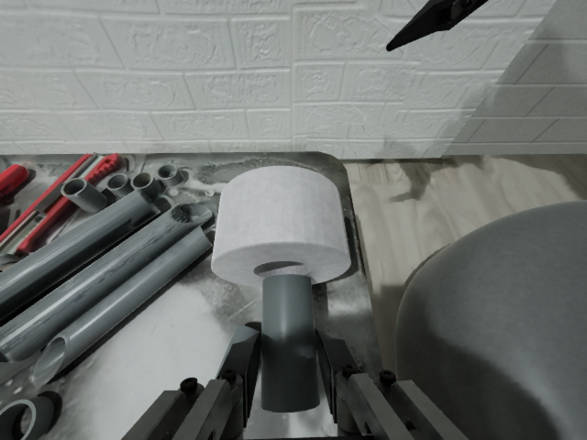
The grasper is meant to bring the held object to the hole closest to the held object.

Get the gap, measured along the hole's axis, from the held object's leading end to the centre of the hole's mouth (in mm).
1.3 mm
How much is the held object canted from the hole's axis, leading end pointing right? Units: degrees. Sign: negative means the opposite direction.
-0.2
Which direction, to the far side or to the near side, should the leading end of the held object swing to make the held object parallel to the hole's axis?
far side
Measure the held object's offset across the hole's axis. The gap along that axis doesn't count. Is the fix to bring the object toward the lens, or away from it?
Toward the lens, 15.8 mm.
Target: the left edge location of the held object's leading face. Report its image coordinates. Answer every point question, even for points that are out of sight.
[262, 280]
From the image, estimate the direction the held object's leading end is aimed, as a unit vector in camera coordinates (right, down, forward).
[-0.04, -0.90, 0.44]
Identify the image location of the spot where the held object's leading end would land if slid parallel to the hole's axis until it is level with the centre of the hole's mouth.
[286, 278]
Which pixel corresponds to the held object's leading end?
[286, 280]
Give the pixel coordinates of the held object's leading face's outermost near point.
[286, 274]
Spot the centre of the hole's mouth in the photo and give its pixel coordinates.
[282, 271]
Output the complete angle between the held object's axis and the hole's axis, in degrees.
3.4°
